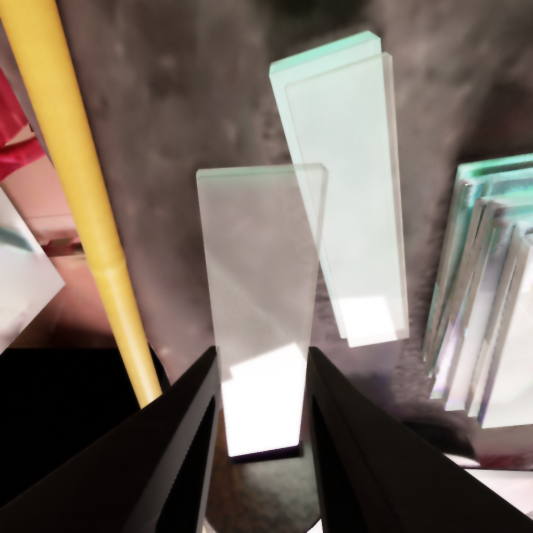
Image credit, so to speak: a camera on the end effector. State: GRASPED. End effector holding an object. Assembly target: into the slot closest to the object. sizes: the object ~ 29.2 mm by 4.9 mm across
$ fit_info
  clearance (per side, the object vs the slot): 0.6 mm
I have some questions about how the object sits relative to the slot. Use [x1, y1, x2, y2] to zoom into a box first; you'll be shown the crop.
[50, 223, 360, 533]
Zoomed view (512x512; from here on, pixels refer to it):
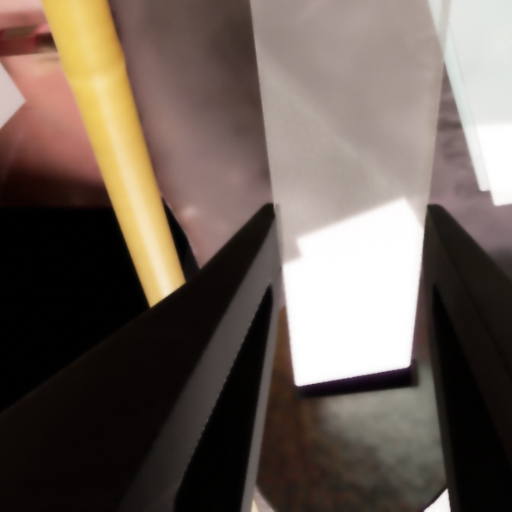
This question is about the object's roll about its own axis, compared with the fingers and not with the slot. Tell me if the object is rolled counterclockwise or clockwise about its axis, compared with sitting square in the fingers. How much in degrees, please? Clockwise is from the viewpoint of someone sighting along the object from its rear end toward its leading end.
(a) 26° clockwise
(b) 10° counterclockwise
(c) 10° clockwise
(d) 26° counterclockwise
b
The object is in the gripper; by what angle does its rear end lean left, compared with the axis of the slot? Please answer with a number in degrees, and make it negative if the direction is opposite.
-17
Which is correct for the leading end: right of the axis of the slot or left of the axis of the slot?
right
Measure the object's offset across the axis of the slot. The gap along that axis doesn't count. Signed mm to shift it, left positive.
1.6 mm
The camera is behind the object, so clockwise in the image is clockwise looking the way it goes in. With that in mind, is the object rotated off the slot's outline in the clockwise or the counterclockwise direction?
It's rotated off in the counterclockwise direction.
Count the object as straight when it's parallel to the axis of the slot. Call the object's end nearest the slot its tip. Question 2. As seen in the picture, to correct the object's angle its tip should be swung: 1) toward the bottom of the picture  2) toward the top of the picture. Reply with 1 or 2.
2
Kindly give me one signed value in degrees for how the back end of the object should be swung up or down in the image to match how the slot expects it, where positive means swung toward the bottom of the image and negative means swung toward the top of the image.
+5°
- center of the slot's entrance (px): [354, 379]
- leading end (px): [351, 367]
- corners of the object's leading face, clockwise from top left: [293, 367], [405, 348], [410, 367], [295, 387]
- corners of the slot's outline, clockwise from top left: [300, 374], [410, 360], [411, 385], [298, 399]
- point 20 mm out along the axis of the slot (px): [329, 346]
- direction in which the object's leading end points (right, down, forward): [-0.01, 0.82, 0.58]
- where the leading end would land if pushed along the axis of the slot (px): [360, 378]
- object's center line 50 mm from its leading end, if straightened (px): [276, 263]
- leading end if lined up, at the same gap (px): [345, 368]
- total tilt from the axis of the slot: 18°
